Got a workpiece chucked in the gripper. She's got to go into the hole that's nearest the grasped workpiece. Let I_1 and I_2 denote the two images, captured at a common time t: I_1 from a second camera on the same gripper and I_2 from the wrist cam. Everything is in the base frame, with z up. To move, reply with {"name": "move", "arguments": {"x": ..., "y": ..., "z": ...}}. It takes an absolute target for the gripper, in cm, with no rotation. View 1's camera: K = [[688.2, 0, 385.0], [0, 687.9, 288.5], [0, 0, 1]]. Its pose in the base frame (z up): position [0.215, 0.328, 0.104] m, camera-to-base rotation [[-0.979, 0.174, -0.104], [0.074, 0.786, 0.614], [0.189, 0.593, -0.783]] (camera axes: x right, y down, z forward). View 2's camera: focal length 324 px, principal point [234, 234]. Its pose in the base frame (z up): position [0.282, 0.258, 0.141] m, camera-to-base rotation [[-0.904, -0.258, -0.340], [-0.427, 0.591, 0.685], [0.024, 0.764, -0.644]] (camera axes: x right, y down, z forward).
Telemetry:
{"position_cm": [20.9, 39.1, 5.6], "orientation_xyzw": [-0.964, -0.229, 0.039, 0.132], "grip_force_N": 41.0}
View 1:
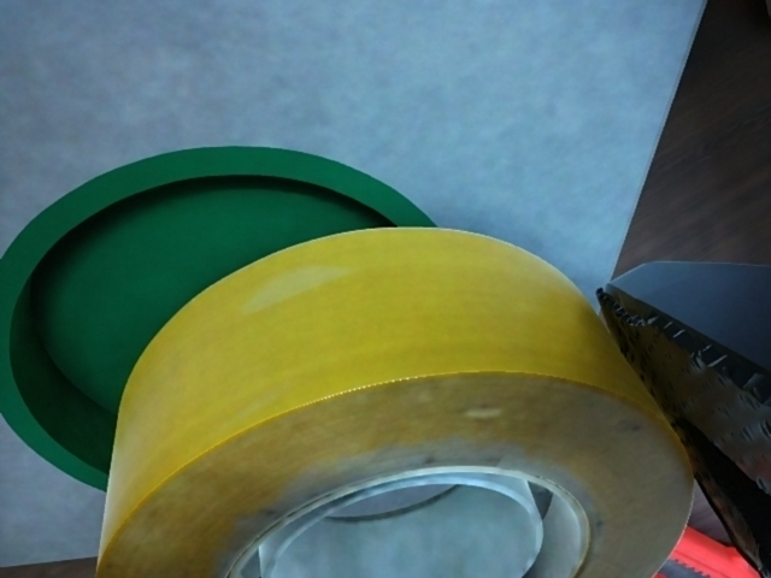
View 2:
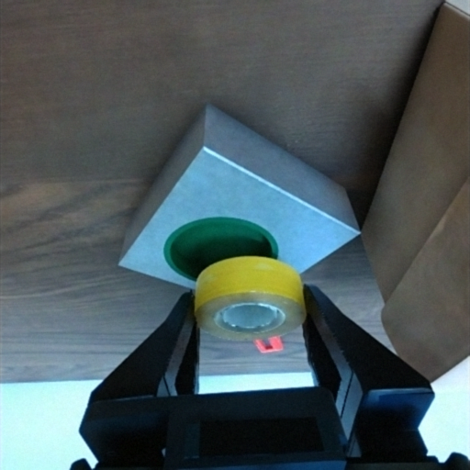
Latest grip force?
41.0 N

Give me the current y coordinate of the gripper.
39.1
